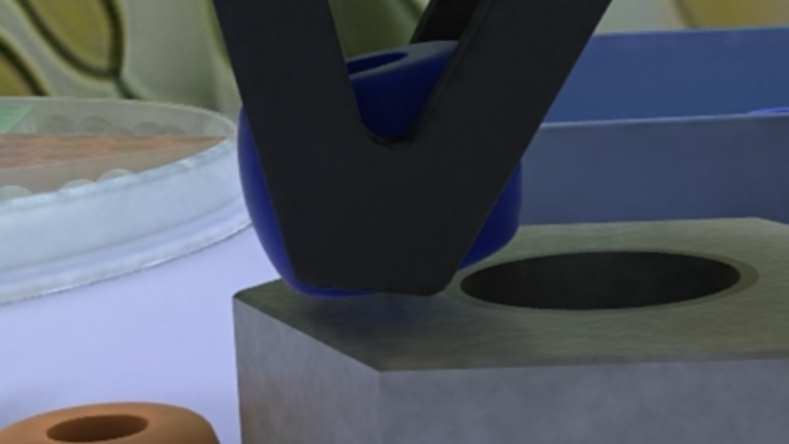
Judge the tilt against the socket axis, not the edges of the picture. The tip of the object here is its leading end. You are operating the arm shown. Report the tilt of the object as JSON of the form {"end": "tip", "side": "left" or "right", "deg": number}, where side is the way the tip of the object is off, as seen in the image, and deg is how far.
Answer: {"end": "tip", "side": "right", "deg": 11}

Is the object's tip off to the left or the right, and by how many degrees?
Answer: The right, 11°

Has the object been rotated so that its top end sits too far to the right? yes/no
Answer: no

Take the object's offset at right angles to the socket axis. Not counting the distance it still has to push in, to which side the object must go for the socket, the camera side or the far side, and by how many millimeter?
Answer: To the far side, 5.2 mm.

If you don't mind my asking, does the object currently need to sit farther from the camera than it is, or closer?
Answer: farther

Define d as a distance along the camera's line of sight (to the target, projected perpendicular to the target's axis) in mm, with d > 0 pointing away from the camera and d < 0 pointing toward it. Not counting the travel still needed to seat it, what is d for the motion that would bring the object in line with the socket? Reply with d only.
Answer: 5.2

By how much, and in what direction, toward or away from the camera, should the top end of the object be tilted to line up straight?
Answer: 2° away from the camera

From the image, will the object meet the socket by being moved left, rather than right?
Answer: No

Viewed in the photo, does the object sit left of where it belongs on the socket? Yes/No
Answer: Yes
